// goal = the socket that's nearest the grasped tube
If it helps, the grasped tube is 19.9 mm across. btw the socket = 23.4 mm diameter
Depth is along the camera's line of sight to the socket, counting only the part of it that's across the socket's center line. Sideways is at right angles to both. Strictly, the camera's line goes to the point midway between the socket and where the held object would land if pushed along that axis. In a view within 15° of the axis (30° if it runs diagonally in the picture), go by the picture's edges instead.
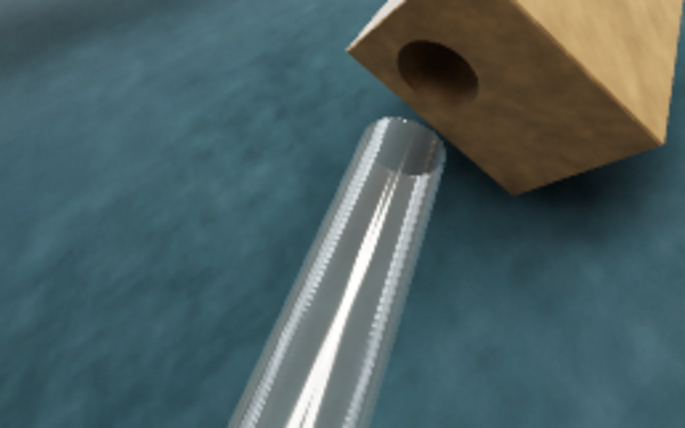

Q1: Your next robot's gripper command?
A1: Swing the grasped tube's tail end 8° left and 9° away from the camera, pivoting on its leading end. Move the grasped tube 2 mm left and 1 mm towards the camera. Then push it straight in.
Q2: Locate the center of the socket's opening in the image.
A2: (437, 75)
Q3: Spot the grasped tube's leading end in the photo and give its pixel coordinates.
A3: (404, 147)
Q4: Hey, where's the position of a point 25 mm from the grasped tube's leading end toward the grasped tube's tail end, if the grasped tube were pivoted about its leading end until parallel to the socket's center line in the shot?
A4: (345, 246)
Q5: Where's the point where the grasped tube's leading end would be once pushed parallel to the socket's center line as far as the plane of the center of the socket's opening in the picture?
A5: (443, 82)
